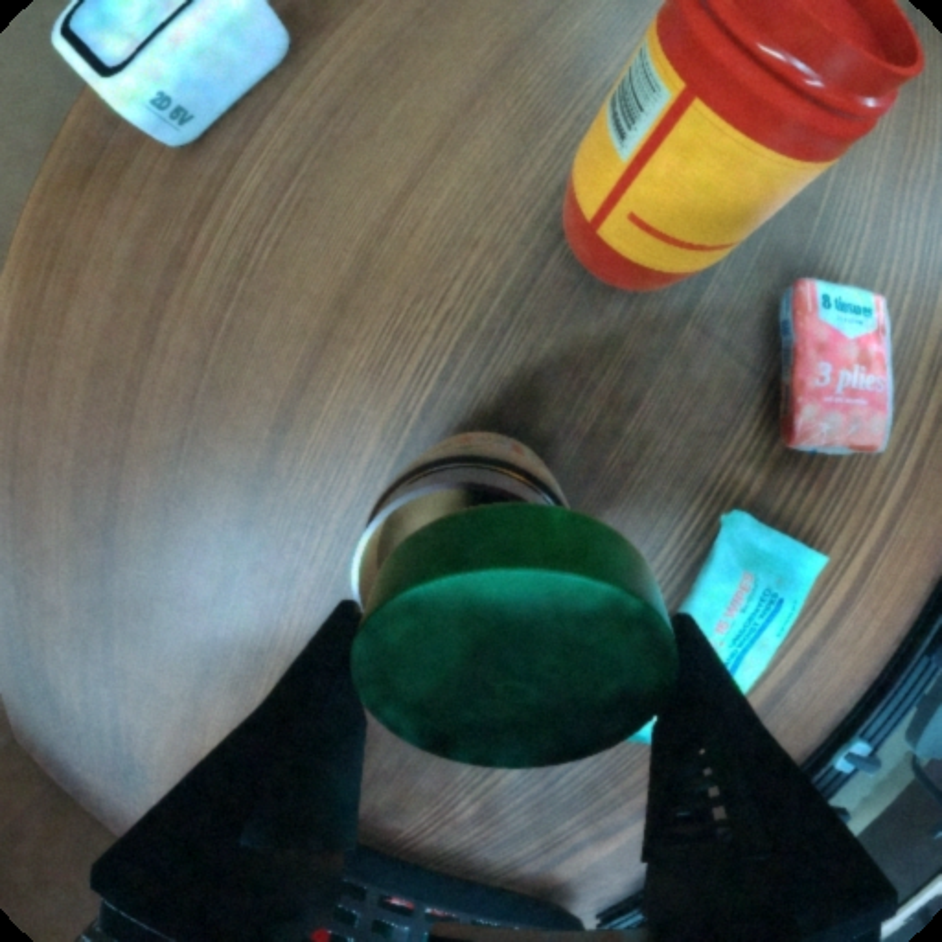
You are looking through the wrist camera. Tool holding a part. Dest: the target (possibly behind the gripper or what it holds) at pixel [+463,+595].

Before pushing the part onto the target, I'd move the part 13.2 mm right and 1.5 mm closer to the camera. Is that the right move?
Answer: Not yet. That move goes the wrong way. Tilt the part's back end 13.8° closer to the camera, pivoting on its leading end. Shift the part 13.2 mm left and 1.5 mm closer to the camera. Then slide it straight on.

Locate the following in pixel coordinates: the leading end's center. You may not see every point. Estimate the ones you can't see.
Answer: (514, 628)

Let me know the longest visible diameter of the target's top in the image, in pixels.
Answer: 229

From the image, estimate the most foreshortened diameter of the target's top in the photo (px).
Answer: 201

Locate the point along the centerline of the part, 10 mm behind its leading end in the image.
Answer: (514, 661)

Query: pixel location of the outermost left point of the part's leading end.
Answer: (371, 614)

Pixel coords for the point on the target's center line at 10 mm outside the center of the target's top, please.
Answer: (459, 614)

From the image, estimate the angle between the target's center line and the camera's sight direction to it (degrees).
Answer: 27.8

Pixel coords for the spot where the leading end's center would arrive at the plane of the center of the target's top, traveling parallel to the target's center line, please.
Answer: (514, 604)
